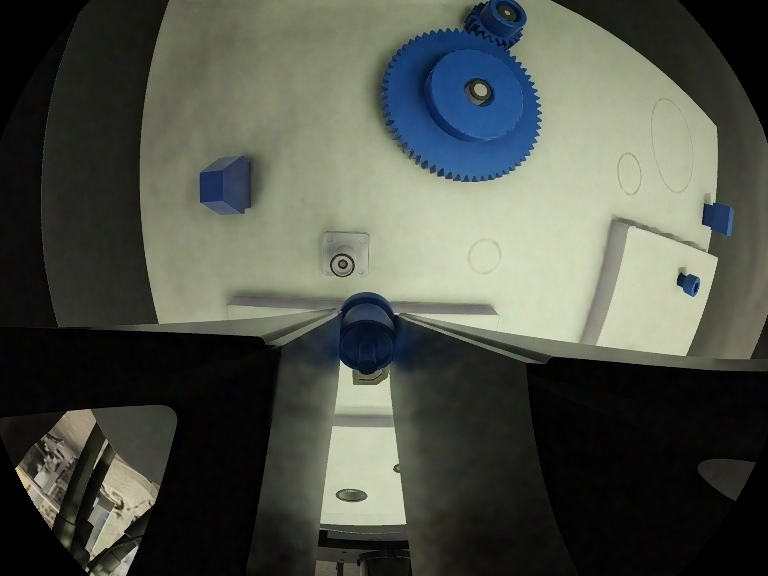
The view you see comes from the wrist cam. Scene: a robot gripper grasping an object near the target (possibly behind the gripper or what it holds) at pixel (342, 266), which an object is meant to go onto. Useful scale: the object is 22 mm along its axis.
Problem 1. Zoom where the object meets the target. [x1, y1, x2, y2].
[290, 250, 470, 430]
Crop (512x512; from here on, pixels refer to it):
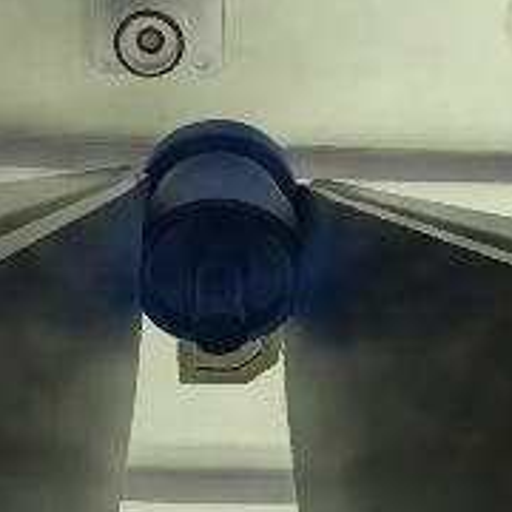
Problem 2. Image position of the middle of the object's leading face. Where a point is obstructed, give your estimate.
x=217, y=190
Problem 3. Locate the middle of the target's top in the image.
x=148, y=45
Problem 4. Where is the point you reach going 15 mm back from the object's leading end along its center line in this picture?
x=219, y=277
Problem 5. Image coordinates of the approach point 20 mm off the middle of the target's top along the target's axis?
x=131, y=103
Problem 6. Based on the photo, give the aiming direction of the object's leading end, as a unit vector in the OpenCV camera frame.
[-0.06, -0.35, 0.94]
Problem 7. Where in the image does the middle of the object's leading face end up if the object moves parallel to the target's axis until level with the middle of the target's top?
x=217, y=102
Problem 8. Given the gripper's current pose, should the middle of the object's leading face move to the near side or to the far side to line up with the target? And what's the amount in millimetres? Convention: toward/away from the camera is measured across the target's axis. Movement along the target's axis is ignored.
6 mm to the near side
